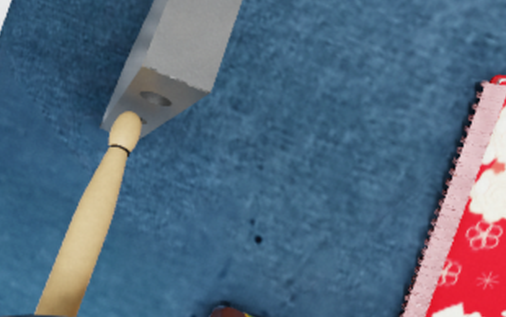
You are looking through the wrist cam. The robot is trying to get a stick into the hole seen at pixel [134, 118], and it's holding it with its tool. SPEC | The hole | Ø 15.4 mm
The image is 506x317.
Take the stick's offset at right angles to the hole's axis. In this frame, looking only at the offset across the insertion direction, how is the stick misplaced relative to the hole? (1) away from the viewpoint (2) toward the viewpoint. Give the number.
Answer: 2
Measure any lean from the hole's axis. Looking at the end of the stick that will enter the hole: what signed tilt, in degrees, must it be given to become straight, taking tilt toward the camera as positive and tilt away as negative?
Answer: 15°
